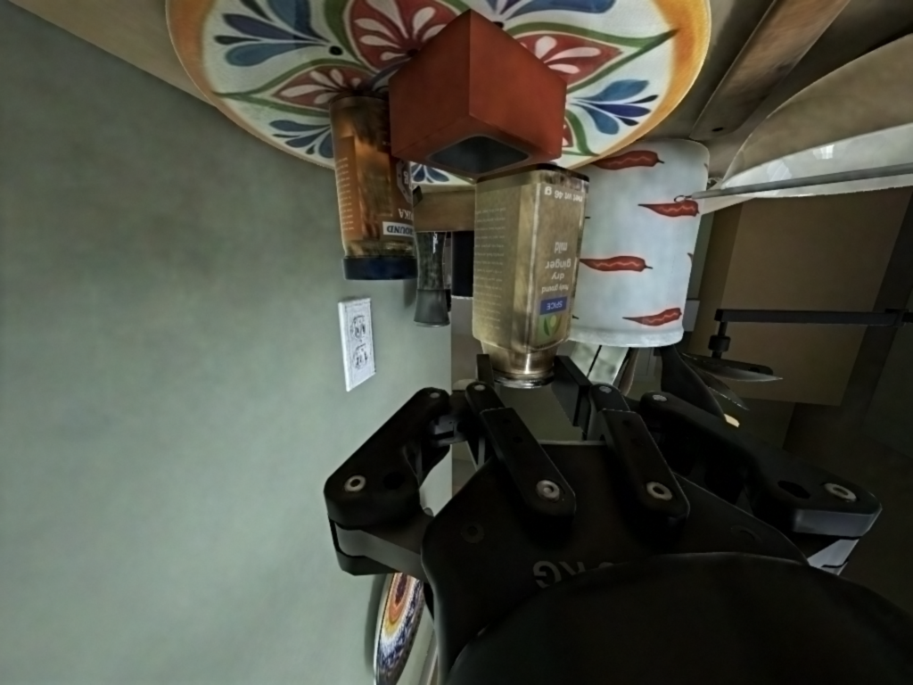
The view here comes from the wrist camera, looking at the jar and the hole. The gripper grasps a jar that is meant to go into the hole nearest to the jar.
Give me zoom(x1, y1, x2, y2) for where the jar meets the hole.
zoom(210, 0, 770, 560)
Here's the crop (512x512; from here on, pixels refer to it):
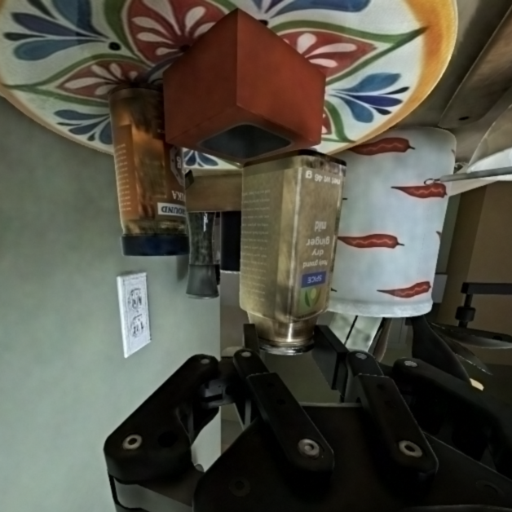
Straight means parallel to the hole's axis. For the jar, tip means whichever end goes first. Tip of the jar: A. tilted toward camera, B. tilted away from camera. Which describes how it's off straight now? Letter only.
A
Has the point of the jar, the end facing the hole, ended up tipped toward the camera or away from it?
Toward the camera
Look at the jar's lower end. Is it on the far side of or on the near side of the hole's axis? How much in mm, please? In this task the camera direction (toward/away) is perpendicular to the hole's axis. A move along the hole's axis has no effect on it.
28.6 mm to the near side
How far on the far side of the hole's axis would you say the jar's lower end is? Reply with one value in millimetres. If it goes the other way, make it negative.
-28.6
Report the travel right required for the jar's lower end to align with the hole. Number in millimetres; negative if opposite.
-28.9
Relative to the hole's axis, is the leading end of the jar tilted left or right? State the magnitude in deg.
1 degree right
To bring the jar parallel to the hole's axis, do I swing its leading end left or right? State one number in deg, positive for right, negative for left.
-1
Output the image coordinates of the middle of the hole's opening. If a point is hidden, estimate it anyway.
(244, 144)
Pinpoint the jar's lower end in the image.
(294, 161)
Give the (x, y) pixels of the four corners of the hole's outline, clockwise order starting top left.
(195, 145), (245, 121), (295, 143), (244, 160)
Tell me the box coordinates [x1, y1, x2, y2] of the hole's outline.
[195, 121, 295, 160]
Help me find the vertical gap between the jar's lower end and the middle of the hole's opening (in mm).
19.0
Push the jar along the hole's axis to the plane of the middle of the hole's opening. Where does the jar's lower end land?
(296, 121)
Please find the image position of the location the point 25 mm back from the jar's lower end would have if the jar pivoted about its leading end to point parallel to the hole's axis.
(291, 211)
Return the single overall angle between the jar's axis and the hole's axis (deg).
4
